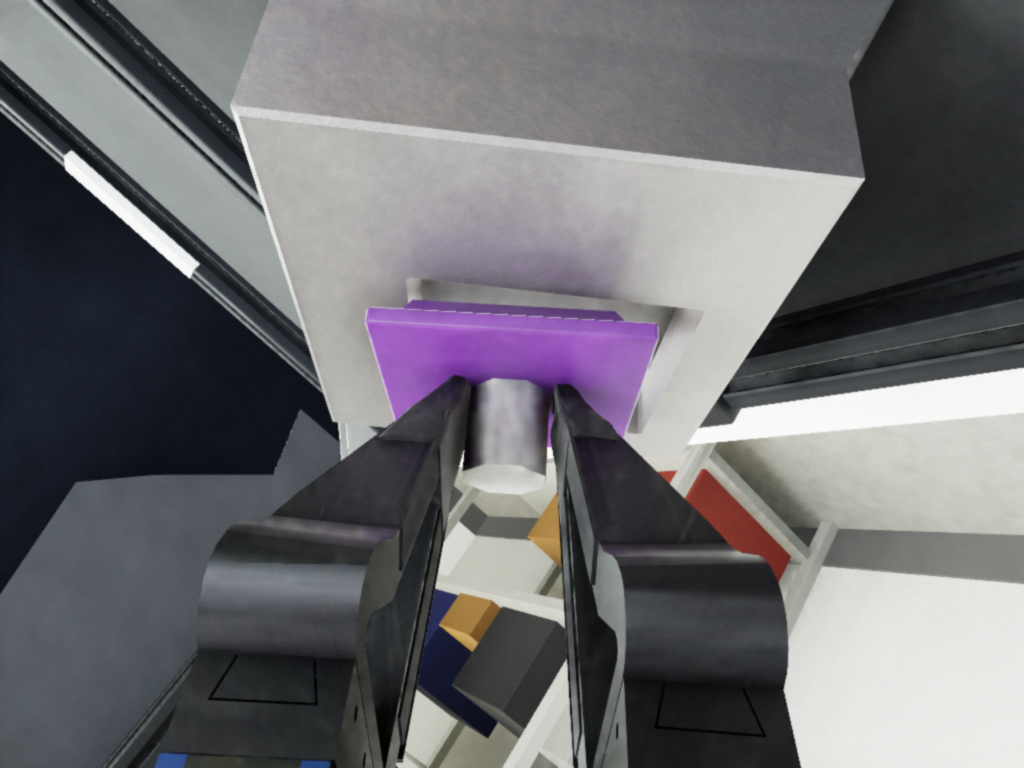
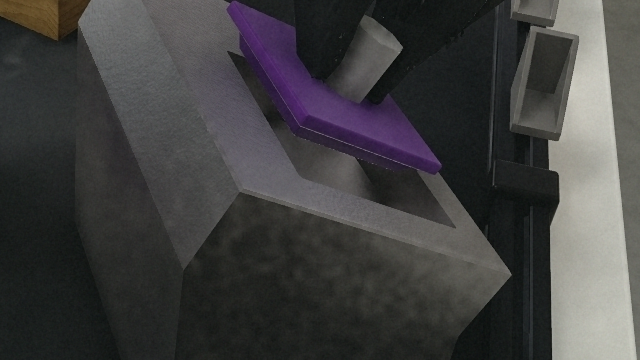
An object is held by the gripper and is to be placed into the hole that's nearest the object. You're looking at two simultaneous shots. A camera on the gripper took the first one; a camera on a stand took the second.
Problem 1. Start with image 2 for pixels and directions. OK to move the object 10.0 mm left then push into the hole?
Not yet. That move goes the wrong way. Turn the object 3° clockwise, as seen from its tail end. Move the object 10.0 mm right. Then slide it straight in.
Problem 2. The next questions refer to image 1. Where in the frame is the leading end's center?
[512, 355]
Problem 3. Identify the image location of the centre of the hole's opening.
[541, 367]
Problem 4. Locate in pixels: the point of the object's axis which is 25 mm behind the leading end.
[505, 465]
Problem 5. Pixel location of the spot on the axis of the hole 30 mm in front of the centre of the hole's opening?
[530, 495]
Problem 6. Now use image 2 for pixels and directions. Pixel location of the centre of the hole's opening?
[341, 139]
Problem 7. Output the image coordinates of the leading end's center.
[317, 110]
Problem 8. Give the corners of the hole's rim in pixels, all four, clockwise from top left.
[225, 49], [373, 108], [457, 229], [300, 177]
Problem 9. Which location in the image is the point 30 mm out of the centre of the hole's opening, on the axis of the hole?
[405, 53]
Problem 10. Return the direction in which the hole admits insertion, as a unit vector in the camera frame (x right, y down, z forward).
[-0.56, 0.74, 0.37]
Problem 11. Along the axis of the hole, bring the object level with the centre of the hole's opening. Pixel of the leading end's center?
[312, 116]
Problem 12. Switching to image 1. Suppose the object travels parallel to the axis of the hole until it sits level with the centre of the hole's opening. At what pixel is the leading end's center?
[513, 346]
